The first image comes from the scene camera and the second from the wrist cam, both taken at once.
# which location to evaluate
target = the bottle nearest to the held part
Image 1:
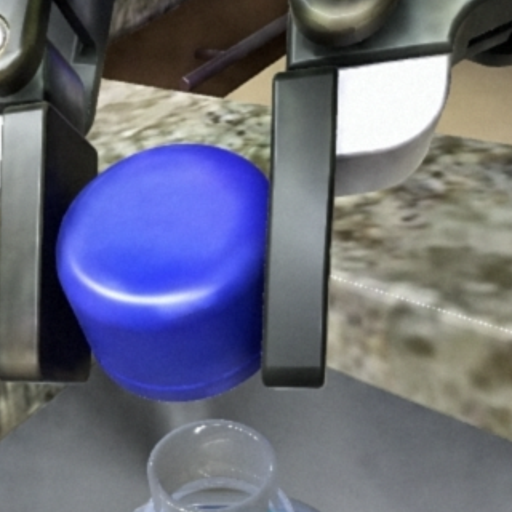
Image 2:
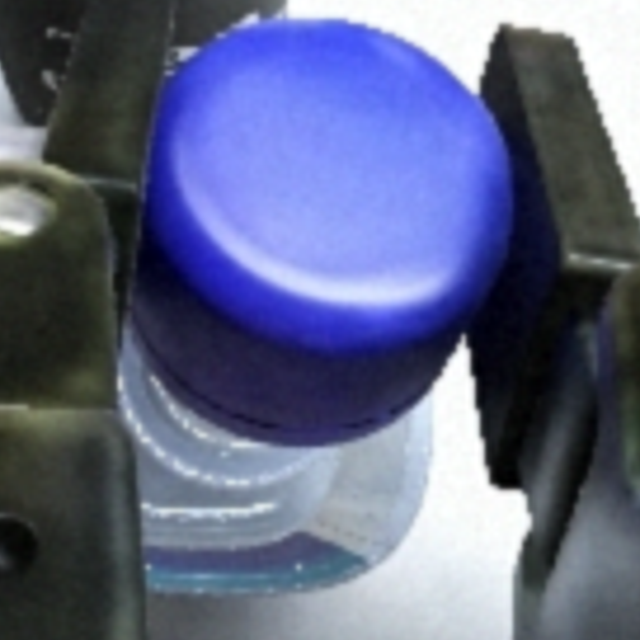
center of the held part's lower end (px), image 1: (185, 315)
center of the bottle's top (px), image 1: (211, 465)
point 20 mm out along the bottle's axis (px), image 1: (203, 390)
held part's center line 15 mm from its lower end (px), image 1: (168, 253)
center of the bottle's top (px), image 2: (247, 343)
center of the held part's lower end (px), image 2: (290, 280)
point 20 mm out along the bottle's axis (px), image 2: (260, 326)
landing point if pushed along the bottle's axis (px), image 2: (259, 322)
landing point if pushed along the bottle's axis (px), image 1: (203, 474)

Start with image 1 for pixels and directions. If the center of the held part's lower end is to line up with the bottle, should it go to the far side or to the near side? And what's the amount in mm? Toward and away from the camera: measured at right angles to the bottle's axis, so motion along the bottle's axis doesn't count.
2.2 mm to the far side

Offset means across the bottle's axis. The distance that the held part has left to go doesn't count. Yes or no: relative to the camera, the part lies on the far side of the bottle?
No

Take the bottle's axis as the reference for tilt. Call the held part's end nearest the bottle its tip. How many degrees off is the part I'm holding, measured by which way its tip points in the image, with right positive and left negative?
5.2°

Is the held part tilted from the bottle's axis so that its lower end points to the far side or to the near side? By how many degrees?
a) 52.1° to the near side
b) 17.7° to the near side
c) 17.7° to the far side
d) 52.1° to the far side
c

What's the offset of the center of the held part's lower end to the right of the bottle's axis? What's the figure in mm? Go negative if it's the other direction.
-1.7

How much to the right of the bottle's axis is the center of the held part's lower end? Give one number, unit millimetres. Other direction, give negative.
-1.7

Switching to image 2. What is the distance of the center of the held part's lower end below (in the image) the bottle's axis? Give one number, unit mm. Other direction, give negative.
-2.4
